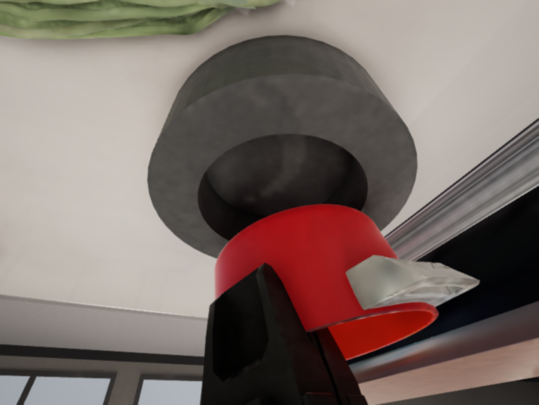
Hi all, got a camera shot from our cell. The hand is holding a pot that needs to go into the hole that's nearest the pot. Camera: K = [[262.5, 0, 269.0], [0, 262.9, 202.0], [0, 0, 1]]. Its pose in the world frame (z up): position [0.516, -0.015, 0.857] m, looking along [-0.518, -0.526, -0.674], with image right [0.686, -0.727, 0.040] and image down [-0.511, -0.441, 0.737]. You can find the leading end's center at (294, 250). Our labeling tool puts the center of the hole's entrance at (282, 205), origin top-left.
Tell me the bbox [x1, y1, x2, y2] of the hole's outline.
[197, 133, 367, 250]
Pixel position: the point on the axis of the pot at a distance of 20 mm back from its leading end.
(306, 288)
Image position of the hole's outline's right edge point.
(366, 196)
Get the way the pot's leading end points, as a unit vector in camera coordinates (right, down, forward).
[-0.21, -0.75, 0.62]
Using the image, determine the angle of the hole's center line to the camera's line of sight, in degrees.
49
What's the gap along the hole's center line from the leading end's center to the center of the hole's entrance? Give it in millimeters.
17 mm
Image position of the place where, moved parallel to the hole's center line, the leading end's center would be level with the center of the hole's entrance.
(291, 223)
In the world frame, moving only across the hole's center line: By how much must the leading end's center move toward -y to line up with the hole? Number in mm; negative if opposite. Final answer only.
-14
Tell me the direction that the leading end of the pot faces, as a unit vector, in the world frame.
[-0.08, 0.16, -0.98]
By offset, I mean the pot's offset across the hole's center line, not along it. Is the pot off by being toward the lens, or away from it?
Away from the lens, 15 mm.
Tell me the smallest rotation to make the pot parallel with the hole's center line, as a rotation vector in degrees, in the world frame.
[-9, -5, 0]
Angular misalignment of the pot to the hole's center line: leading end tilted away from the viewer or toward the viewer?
Toward
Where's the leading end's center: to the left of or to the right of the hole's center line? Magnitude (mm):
3 mm right
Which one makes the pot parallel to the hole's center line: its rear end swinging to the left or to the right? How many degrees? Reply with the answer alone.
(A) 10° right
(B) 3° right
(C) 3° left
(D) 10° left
D
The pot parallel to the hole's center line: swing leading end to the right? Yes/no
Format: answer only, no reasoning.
Yes
